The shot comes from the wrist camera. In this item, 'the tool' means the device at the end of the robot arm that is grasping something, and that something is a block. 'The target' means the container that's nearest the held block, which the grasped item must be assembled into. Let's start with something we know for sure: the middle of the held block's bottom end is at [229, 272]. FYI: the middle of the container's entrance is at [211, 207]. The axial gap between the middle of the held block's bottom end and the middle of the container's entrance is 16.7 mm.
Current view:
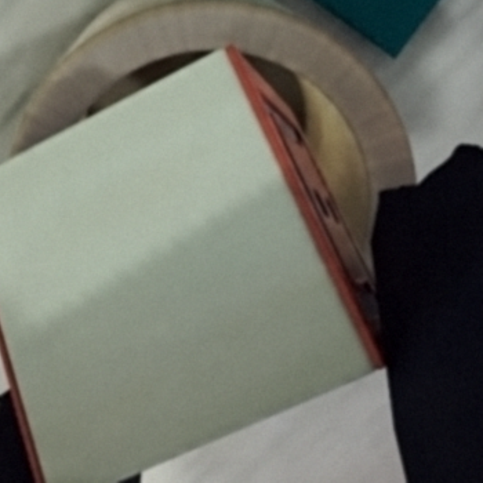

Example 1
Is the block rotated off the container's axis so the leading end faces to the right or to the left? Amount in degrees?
right, 15°
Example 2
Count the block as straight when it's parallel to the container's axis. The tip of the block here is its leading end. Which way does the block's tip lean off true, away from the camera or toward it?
Away
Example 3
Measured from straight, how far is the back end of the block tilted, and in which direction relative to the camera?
29°, toward the camera
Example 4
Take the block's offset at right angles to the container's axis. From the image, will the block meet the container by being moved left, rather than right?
Yes
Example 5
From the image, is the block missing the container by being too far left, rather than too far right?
No
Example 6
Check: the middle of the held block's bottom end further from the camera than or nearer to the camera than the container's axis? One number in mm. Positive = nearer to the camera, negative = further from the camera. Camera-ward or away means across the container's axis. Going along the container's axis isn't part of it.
-2.1
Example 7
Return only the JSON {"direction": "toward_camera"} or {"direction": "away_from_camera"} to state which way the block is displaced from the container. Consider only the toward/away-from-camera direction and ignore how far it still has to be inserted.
{"direction": "away_from_camera"}
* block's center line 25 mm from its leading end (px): [157, 267]
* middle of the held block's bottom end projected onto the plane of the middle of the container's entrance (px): [219, 221]
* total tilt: 32°
